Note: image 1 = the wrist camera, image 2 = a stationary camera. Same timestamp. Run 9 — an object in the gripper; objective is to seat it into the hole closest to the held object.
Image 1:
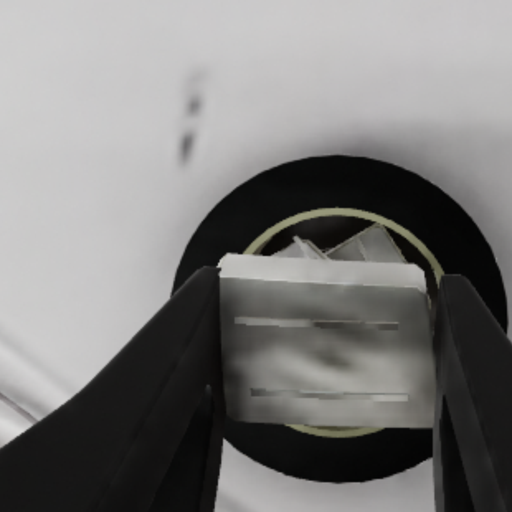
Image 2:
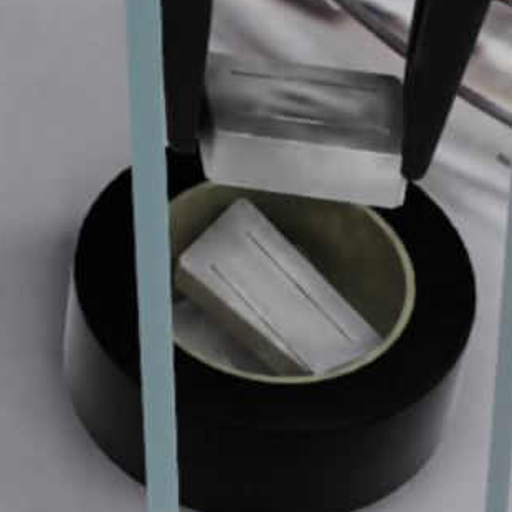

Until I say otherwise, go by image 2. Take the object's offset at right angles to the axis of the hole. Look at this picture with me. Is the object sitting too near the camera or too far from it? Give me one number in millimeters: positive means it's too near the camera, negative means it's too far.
+5 mm

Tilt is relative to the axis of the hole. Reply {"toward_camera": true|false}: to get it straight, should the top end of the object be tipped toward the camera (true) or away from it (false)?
{"toward_camera": true}

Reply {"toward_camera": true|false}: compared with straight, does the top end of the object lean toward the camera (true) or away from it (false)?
{"toward_camera": false}
